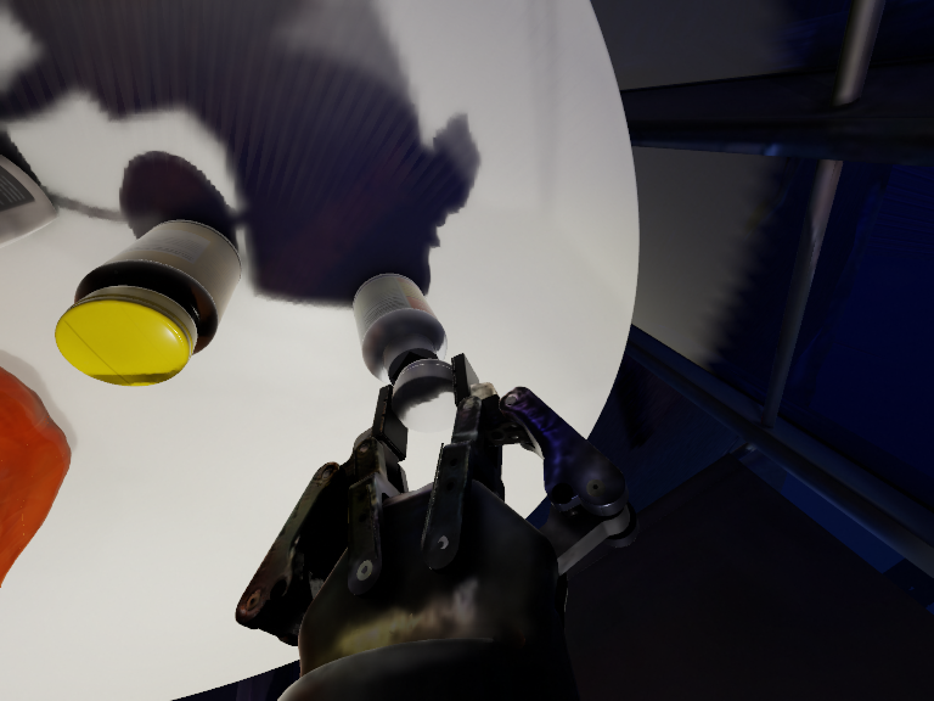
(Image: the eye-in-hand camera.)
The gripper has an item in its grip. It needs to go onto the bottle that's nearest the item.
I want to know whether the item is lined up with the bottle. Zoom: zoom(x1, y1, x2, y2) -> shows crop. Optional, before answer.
zoom(360, 290, 500, 430)
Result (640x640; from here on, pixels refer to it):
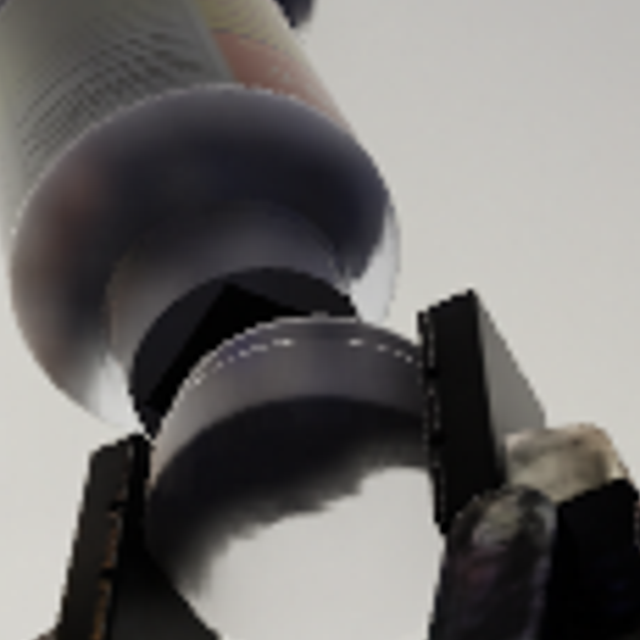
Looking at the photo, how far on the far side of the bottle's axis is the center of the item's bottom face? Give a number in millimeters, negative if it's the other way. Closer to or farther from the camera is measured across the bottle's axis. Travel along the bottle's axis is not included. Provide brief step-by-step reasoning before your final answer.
Leading end at [321, 439], bottle at [252, 371]
Gap along the axis ≈ 19.5 mm
Pushed straight on, it lands at [282, 349]
Its miss has a component of 8.8 px to the near side
Scale that way ≈ 6.06 px/mm
Offset = 8.8 / 6.06 = 1.5 mm
So: -1.5
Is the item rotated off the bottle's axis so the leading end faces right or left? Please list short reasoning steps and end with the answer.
Leading end at [321, 439]
10 mm back along its center line: [320, 493]
If it were straight, that would be at [343, 491]
The difference has a component of 22.1 px left
At about 8.69 px/mm, that's 22.1 / 8.69 = 2.5 mm
Its rear end leans asin(2.5 / 10) = 14° that way, so its leading end points right
So: right
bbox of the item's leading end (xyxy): [169, 317, 469, 550]
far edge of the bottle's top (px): [288, 457]
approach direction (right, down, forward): [-0.34, -0.52, 0.78]
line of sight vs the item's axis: 39 deg
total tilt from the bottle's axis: 15 deg
